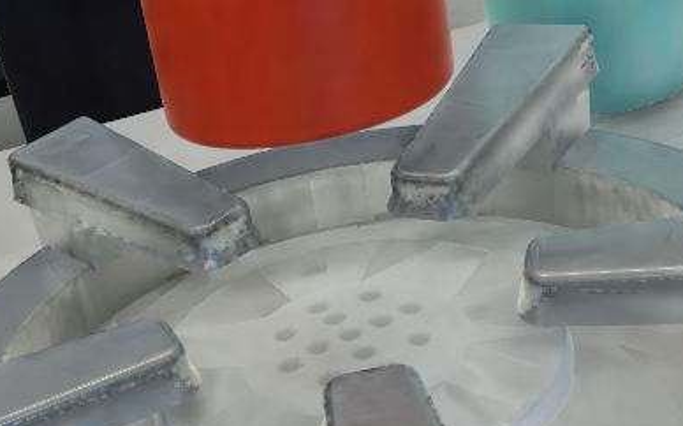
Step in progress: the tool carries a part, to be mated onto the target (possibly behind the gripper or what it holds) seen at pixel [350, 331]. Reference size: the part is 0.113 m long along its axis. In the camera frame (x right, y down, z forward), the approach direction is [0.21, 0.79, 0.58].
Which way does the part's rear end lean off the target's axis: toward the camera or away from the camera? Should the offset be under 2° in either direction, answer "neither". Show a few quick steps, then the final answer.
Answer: If it were straight, the part would be seen about 67° from end-on
It's seen about 73° from end-on
Its rear end leans 73 - 67 = 6° away from the camera, so its bottom points toward the camera
Answer: away

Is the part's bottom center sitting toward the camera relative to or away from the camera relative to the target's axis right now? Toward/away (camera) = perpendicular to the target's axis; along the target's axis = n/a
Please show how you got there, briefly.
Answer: Bottom at (309, 99), target at (350, 331)
Gap along the axis ≈ 31.4 mm
Pushed straight on, it lands at (345, 311)
Its miss has a component of 20.2 px away from the camera
Scale that way ≈ 4.0 px/mm
Offset = 20.2 / 4.0 = 5.0 mm
Answer: away
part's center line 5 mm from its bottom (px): (303, 59)
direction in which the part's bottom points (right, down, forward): [0.20, 0.85, 0.49]
